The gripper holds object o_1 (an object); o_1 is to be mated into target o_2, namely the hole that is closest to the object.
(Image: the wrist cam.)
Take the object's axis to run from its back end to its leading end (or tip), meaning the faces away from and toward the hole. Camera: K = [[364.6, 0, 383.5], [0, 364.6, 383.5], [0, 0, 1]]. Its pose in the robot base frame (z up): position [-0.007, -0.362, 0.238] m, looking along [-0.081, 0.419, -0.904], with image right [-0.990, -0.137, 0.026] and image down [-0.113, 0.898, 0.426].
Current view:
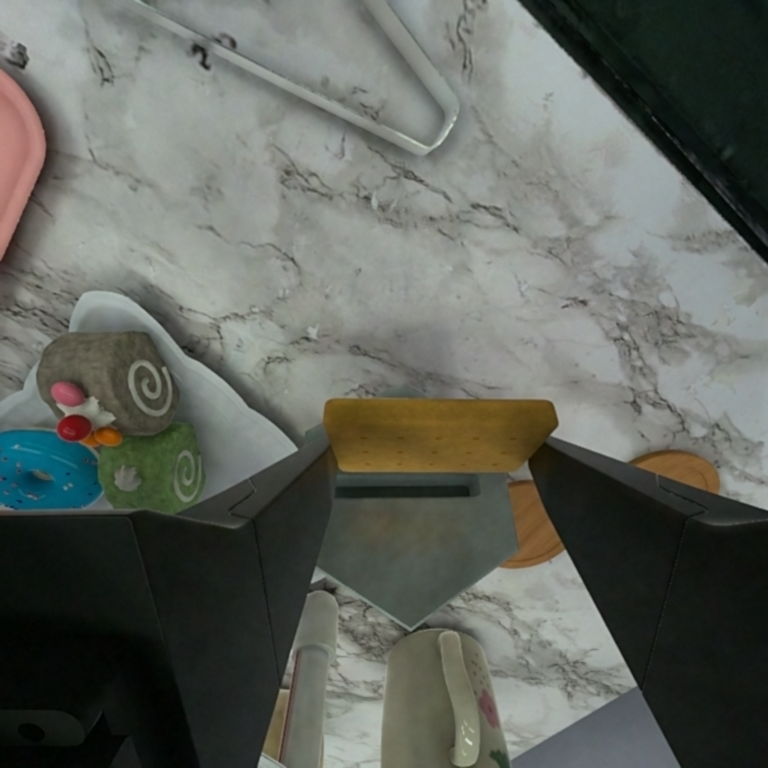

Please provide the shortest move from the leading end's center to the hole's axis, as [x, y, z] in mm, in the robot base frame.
[5.7, 0.9, 0.3]
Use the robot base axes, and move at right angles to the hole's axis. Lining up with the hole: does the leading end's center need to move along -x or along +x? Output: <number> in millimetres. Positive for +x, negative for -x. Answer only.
6
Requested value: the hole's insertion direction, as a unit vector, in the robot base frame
[-0.11, 0.82, -0.56]
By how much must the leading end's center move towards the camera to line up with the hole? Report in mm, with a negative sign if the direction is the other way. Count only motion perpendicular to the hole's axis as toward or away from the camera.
2
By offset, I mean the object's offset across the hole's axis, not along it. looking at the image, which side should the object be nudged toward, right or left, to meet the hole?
left
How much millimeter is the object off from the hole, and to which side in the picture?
5 mm to the right
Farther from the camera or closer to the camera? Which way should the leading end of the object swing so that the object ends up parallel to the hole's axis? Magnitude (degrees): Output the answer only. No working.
farther, 1 deg
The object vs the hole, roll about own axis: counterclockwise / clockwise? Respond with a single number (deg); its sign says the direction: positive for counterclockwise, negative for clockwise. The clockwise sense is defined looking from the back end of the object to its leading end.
-1
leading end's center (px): [427, 462]
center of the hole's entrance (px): [404, 486]
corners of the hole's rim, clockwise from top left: [329, 475], [478, 473], [481, 497], [327, 498]
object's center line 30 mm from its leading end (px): [441, 421]
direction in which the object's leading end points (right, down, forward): [-0.01, 0.53, 0.85]
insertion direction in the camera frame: [-0.02, 0.51, 0.86]
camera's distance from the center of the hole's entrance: 14.8 cm
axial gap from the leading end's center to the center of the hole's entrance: 27 mm
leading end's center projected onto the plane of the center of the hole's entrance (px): [419, 485]
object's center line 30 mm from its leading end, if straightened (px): [442, 424]
